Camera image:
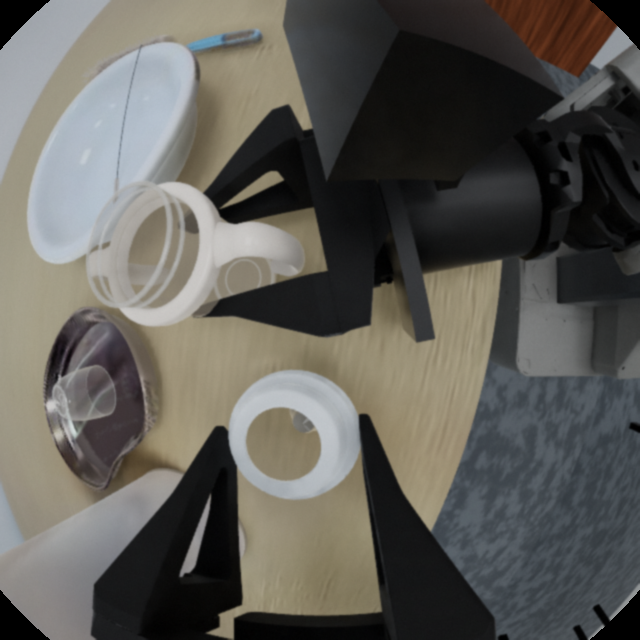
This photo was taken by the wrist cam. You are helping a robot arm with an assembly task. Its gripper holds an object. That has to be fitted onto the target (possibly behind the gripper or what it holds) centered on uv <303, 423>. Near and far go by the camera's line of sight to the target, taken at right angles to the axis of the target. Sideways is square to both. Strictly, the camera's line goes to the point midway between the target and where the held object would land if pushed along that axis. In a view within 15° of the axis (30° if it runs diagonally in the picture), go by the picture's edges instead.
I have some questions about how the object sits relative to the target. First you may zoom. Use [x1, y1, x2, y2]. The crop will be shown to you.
[230, 330, 430, 530]
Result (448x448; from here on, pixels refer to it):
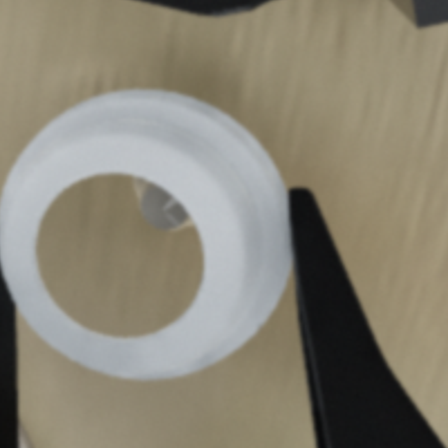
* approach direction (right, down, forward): [0.15, -0.01, 0.99]
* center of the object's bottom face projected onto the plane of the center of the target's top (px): [162, 207]
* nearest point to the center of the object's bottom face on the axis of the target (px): [147, 235]
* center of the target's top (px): [163, 209]
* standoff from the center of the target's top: 13.7 mm
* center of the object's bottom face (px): [145, 234]
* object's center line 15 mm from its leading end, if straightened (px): [123, 270]
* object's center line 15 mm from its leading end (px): [128, 249]
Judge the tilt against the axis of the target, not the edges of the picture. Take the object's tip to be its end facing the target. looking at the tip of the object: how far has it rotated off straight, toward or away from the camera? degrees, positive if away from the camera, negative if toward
+13.6°
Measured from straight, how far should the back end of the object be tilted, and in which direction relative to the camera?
13.6°, away from the camera
